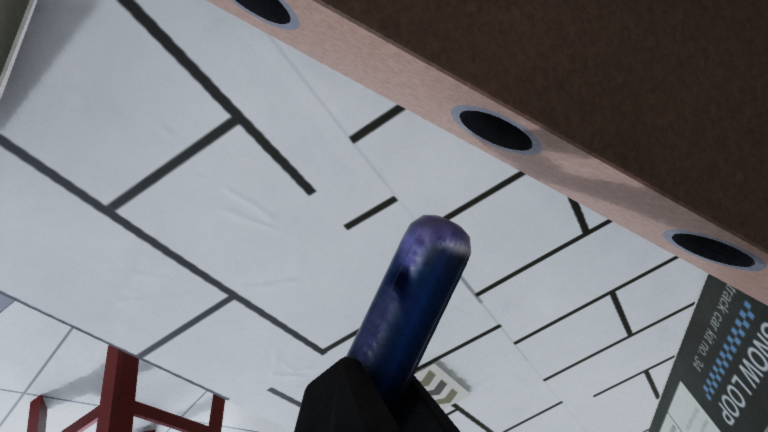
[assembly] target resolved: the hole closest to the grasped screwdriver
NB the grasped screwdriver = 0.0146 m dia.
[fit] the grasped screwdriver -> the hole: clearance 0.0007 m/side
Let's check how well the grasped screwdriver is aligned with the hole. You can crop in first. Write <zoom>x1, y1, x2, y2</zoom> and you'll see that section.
<zoom>310, 50, 680, 420</zoom>
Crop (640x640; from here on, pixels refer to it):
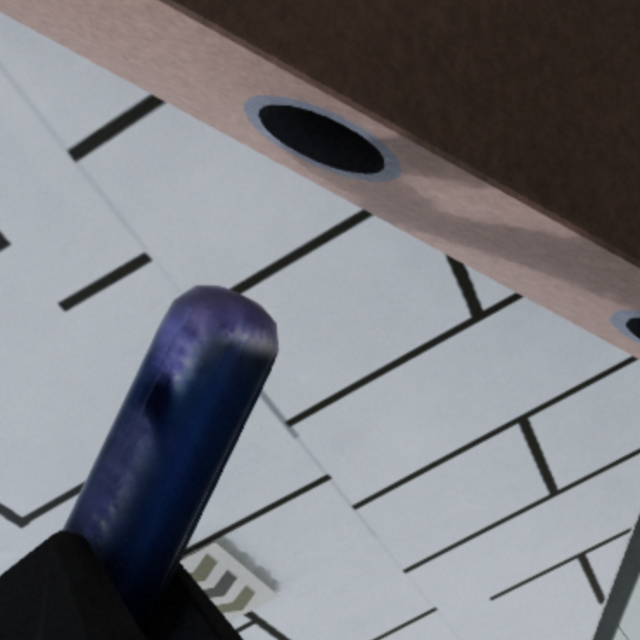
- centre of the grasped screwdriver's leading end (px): (239, 295)
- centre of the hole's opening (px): (320, 140)
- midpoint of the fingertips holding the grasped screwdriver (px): (87, 567)
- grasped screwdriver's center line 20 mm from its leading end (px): (169, 443)
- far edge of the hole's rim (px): (311, 159)
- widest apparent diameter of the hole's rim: 137 px
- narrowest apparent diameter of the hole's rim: 45 px
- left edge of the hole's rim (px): (258, 112)
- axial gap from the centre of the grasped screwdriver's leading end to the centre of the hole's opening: 20.0 mm
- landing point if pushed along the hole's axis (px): (309, 152)
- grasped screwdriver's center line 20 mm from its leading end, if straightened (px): (167, 443)
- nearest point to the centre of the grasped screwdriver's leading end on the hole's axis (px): (246, 291)
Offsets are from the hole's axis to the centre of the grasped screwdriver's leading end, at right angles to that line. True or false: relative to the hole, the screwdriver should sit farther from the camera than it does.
False
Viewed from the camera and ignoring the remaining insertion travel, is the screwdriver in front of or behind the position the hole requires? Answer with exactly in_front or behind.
behind
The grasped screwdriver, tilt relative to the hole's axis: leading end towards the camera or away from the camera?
towards
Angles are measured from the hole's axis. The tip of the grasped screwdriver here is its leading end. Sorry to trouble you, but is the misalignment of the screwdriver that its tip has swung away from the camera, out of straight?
No
